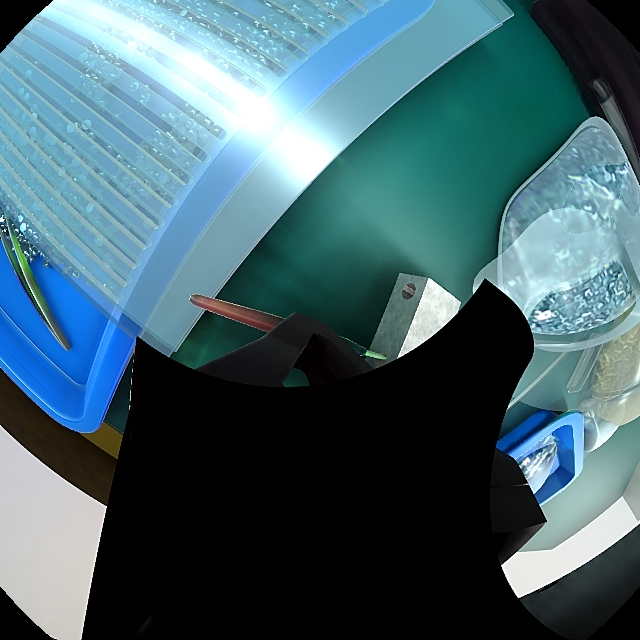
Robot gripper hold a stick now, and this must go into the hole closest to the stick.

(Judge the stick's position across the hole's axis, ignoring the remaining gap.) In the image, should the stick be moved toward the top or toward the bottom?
Bottom
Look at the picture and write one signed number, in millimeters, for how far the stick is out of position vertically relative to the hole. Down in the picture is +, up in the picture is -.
-2 mm
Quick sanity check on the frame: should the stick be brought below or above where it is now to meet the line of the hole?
Below
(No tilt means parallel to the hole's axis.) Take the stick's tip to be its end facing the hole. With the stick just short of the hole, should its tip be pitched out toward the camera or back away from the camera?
Back away from the camera
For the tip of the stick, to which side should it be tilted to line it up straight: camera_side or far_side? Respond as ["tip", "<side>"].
["tip", "far_side"]
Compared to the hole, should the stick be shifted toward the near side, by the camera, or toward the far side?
Toward the far side, 5 mm.
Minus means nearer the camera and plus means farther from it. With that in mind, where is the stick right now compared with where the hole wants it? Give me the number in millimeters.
-5 mm
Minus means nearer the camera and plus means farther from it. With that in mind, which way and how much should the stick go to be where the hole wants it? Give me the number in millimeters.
+5 mm
